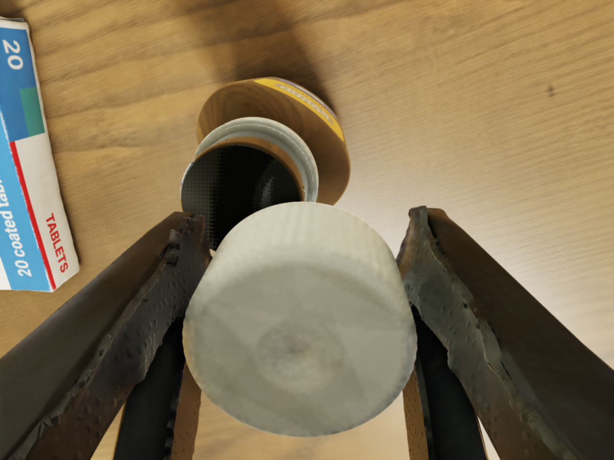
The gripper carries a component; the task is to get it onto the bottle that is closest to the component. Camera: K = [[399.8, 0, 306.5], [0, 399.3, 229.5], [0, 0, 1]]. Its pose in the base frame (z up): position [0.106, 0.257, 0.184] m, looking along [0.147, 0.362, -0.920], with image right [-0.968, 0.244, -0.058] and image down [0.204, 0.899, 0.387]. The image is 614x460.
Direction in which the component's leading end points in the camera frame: [0.04, -0.39, 0.92]
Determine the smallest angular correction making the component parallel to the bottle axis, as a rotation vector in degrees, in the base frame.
[0, 1, 0]
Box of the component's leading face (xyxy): [210, 201, 399, 366]
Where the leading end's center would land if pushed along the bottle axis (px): (310, 241)
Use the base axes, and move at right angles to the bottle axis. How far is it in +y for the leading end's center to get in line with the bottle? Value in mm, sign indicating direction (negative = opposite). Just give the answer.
-10.7
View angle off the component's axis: 31.6 degrees
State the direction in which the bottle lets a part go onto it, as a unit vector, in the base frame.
[0.00, 0.00, -1.00]
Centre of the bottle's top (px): (240, 205)
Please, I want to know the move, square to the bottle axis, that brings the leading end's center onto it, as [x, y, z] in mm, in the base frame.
[11.6, -10.7, 0.0]
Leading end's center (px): (304, 291)
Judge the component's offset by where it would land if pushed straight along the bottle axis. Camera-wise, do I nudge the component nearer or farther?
nearer
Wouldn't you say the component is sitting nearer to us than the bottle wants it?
No
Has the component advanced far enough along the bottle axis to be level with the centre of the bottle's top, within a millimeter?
No
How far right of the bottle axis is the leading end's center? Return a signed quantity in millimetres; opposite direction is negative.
15.6
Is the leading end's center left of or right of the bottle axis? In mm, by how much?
15.6 mm right
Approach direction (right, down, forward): [0.06, -0.39, 0.92]
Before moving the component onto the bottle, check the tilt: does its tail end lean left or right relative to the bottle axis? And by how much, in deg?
0.7 degrees right
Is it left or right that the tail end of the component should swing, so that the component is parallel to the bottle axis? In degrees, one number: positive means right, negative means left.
-0.7
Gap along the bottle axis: 19.1 mm
